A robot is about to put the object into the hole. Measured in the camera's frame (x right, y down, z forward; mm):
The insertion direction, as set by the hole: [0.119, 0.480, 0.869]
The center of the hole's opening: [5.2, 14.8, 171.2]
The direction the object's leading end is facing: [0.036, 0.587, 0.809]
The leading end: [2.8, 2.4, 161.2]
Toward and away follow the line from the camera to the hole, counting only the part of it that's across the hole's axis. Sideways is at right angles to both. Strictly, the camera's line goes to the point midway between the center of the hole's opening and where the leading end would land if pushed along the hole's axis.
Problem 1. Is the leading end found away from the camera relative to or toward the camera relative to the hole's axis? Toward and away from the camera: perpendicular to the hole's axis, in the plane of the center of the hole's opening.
Away
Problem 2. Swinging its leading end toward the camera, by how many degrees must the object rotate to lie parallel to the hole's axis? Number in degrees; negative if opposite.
-6
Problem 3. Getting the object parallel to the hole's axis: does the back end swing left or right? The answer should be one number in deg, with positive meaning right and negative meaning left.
-6
